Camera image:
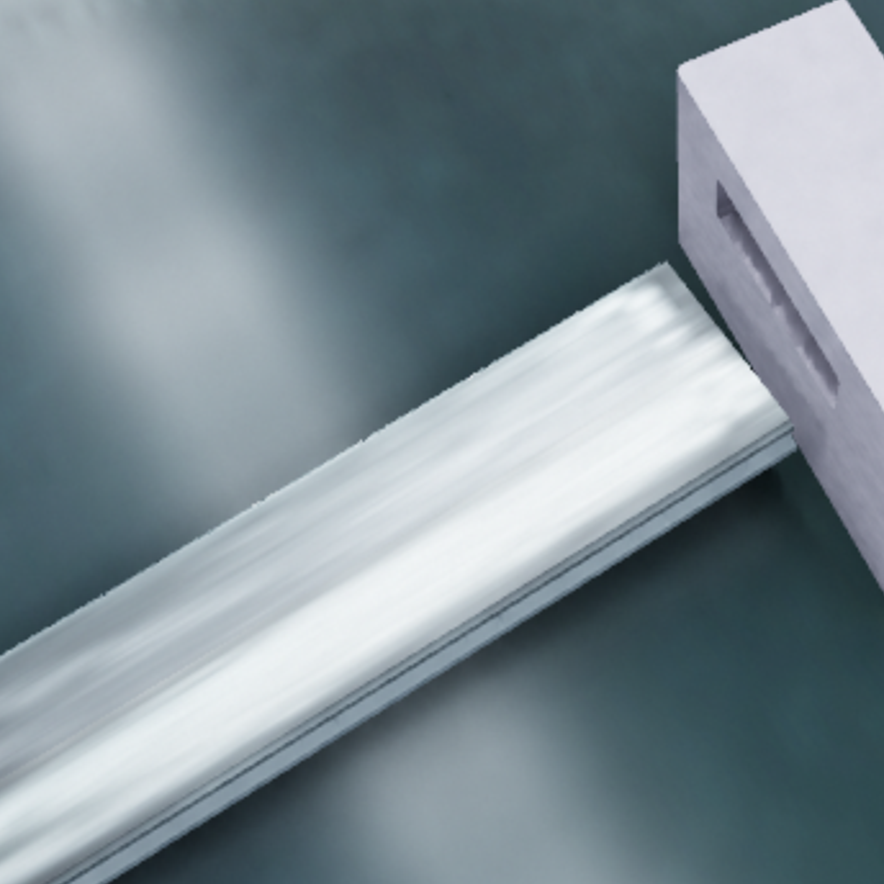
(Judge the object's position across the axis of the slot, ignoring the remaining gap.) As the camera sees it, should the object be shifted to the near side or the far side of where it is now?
the near side
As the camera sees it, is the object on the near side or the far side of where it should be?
the far side
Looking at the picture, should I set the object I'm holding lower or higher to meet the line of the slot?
higher
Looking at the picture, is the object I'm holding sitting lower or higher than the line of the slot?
lower
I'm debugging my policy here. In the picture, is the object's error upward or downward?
Downward
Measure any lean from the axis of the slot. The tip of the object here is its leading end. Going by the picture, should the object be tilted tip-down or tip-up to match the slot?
tip-down
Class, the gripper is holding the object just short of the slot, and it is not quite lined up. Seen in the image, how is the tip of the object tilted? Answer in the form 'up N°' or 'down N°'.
up 7°
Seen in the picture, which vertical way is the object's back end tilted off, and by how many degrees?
Down, 7°
